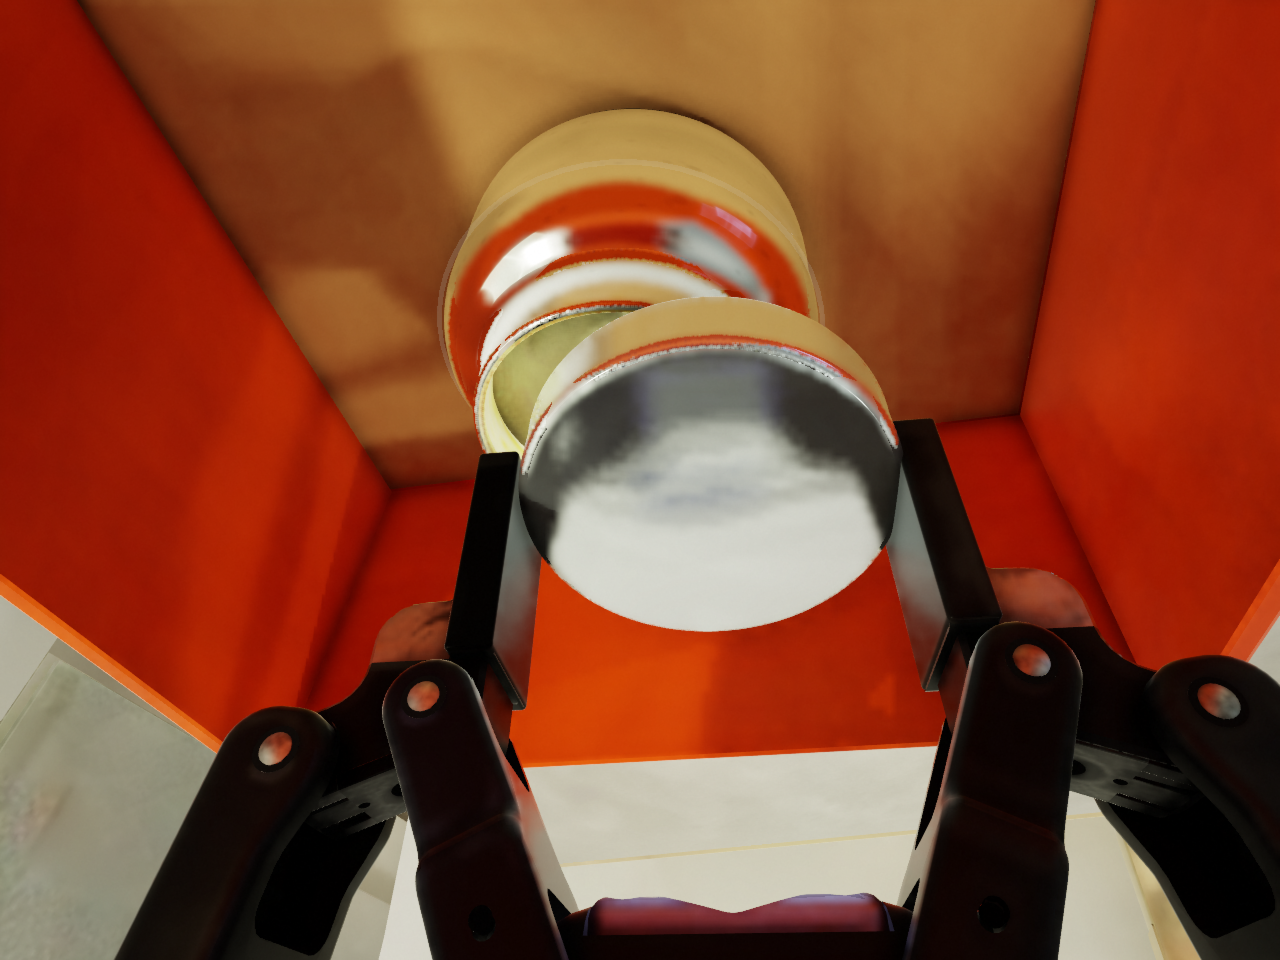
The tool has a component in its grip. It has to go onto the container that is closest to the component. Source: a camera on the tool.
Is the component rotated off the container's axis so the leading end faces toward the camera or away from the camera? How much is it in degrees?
away, 6°
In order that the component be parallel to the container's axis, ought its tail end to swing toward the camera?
no
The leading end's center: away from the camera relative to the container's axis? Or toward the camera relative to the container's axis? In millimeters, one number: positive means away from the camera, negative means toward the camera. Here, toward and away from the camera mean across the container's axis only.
-5.1
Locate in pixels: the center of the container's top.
(622, 433)
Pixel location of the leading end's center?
(706, 460)
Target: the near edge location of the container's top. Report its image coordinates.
(620, 301)
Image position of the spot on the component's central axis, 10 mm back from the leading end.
(708, 496)
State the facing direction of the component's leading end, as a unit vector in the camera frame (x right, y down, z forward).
[0.04, -0.63, 0.78]
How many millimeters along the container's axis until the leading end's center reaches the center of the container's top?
12.2 mm
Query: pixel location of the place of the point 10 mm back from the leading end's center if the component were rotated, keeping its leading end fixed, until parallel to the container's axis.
(707, 501)
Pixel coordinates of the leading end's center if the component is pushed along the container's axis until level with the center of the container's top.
(705, 415)
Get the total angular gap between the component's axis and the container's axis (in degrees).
6°
